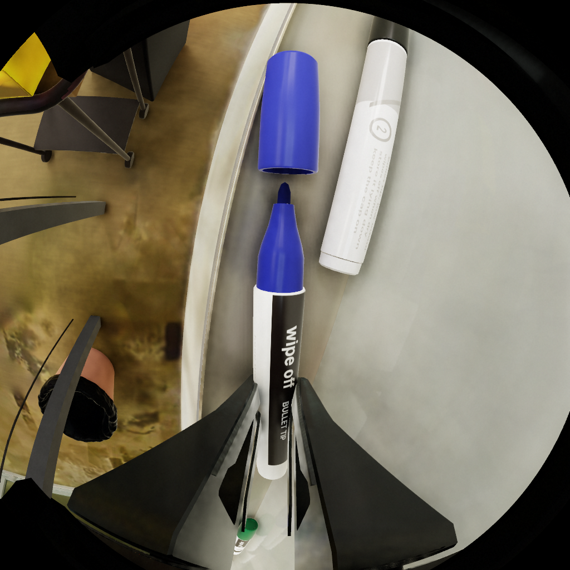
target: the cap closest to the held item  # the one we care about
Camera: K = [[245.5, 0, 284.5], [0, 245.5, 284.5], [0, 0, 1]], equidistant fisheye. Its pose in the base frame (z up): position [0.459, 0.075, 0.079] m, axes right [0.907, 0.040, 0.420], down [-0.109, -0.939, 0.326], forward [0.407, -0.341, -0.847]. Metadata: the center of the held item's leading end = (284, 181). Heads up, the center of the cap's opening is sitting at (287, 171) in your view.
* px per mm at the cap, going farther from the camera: 0.4
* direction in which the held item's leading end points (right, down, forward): [0.05, -0.97, -0.23]
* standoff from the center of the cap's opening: 3.1 mm
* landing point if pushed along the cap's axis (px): (285, 172)
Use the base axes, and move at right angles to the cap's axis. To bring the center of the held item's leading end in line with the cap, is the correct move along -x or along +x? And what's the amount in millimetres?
1.4 mm -x
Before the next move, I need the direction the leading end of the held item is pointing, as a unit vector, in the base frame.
[0.06, 0.99, -0.10]
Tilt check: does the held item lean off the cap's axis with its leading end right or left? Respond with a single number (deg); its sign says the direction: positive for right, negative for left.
0
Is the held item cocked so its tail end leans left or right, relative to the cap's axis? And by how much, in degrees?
0°
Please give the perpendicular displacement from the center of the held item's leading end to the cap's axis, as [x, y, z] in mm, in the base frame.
[-1.4, 0.0, 4.9]
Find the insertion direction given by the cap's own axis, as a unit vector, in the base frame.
[0.00, 1.00, 0.01]
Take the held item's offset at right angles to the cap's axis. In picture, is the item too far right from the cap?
No
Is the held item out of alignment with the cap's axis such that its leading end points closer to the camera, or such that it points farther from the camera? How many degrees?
7° farther
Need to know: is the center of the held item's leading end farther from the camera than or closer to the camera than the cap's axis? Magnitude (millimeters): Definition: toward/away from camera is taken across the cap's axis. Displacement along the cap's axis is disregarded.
Can't tell exactly from this view: somewhere between 2.0 mm closer and 10.0 mm farther. I'd look again from closer, or from another side.
